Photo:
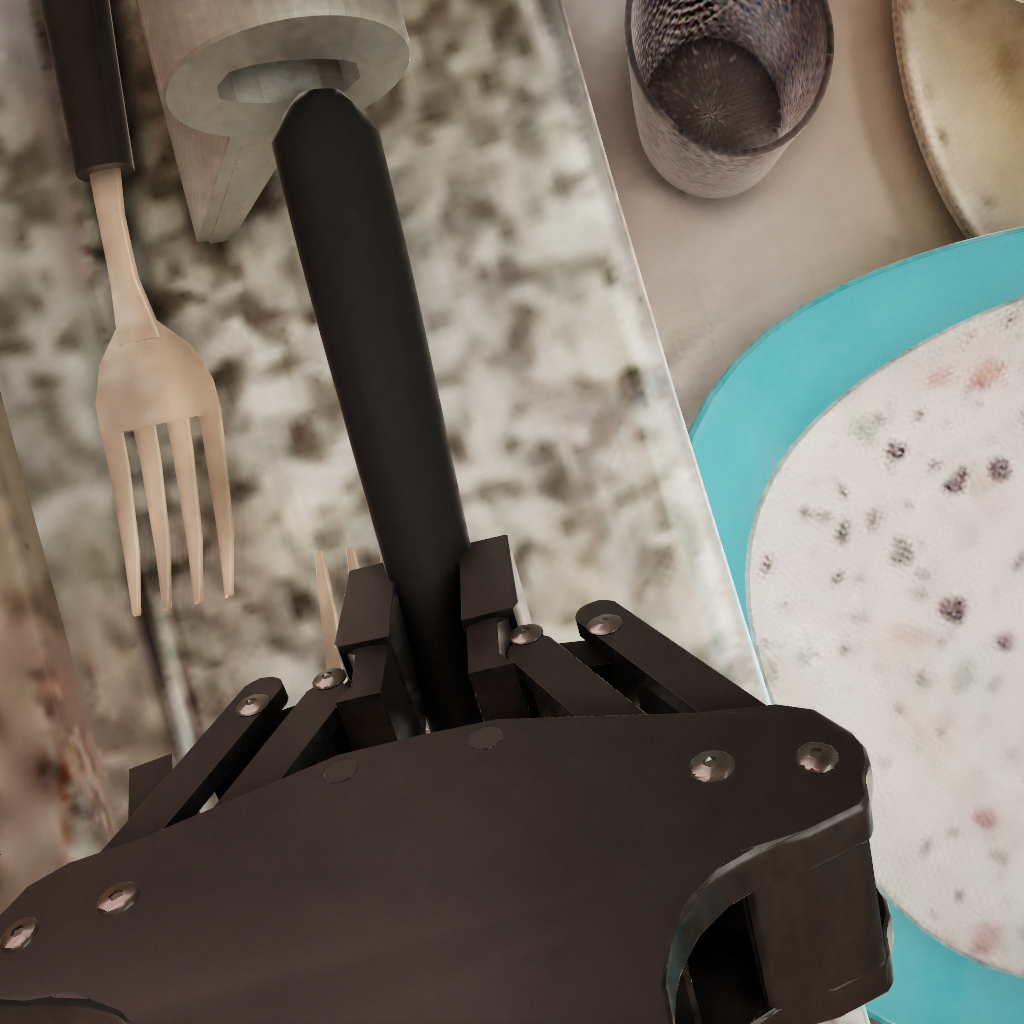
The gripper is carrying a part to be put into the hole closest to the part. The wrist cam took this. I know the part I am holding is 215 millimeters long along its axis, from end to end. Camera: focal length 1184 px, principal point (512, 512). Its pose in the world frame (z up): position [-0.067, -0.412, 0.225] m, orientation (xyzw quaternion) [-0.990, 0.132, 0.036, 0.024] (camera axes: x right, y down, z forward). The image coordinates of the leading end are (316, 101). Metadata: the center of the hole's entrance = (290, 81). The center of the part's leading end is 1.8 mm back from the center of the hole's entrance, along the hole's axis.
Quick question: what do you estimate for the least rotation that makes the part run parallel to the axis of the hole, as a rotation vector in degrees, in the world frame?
[1, 0, 1]
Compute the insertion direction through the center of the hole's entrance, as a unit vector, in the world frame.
[0.00, 1.00, 0.00]
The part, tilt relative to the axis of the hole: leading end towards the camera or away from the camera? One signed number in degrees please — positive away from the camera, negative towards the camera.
+1
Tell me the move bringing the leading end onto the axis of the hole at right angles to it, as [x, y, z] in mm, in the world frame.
[-2.4, 0.0, 4.7]
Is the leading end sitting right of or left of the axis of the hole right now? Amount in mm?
right, 3.0 mm
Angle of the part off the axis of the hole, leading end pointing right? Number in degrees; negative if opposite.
+1
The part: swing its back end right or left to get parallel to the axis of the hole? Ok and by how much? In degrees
right, 1°
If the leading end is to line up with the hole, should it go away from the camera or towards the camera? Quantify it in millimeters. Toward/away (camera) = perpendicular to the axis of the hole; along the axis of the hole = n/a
towards, 4.3 mm
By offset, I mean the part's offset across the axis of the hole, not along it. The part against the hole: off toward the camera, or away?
away
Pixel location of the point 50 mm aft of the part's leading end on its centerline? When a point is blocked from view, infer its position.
(395, 422)
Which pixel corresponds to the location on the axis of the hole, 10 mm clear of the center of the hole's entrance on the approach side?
(307, 146)
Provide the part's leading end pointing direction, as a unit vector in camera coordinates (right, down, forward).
[-0.24, -0.97, 0.07]
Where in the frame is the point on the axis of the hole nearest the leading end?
(293, 93)
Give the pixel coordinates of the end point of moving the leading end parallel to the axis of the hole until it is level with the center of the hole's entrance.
(313, 89)
